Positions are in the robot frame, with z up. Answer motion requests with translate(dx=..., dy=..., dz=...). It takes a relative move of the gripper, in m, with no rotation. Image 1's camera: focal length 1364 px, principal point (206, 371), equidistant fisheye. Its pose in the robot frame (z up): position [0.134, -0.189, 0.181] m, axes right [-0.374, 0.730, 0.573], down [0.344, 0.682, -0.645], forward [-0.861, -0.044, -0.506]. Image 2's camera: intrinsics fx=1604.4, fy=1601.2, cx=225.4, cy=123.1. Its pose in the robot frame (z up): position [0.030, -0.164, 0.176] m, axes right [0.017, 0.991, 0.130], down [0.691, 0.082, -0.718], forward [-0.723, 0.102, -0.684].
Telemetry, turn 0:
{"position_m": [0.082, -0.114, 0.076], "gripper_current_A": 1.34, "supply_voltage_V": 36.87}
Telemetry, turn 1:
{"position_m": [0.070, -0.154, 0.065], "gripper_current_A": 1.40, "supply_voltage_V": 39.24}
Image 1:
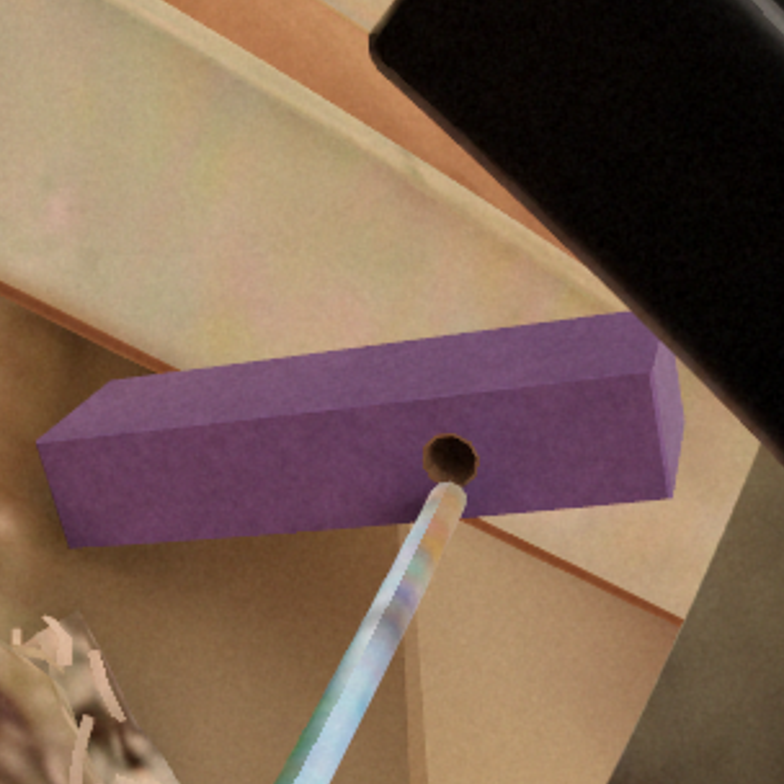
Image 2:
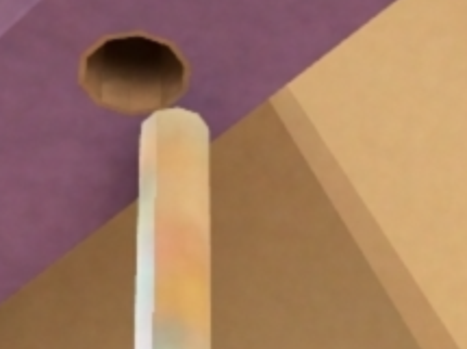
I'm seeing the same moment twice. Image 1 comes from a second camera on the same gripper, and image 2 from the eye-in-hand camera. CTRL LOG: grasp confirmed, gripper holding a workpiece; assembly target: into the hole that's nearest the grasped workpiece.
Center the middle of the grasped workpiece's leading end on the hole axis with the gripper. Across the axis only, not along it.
translate(dx=0.000, dy=-0.004, dz=0.004)

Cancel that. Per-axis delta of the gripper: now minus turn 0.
[-0.012, -0.040, -0.011]
